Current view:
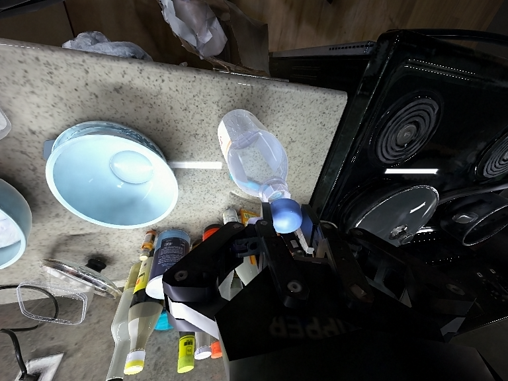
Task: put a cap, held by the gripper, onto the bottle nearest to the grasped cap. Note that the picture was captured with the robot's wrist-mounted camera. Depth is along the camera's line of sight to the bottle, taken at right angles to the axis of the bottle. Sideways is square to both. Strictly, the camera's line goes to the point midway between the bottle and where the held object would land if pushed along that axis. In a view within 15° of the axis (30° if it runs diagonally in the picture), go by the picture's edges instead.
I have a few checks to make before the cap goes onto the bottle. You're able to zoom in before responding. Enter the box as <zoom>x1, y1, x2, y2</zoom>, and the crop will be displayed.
<zoom>230, 150, 330, 250</zoom>
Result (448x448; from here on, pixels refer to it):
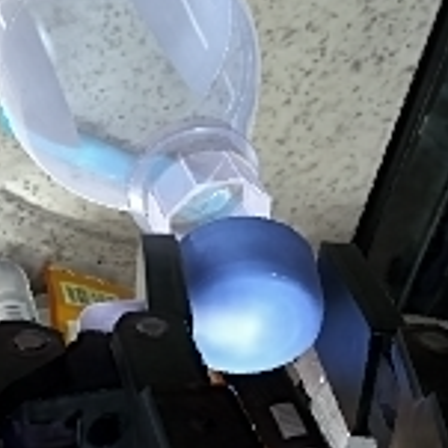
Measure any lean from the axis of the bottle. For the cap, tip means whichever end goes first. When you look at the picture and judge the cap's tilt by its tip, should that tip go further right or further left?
The tip should go further left.
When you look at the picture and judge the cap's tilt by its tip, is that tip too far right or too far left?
The tip is too far right.
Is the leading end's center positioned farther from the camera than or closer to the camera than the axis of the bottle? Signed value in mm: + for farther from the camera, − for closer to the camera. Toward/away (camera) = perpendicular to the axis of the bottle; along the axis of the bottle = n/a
3.1
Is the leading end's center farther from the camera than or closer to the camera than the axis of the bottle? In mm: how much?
3.1 mm farther
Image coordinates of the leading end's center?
[239, 273]
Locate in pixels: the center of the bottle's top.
[217, 226]
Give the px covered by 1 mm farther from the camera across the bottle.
3.3
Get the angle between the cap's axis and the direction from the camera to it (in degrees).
44
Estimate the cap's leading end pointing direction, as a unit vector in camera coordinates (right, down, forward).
[0.02, -0.60, 0.80]
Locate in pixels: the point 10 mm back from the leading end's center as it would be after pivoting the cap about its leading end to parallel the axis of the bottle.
[256, 304]
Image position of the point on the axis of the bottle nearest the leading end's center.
[237, 262]
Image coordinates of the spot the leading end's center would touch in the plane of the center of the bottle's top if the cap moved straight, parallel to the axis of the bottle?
[218, 236]
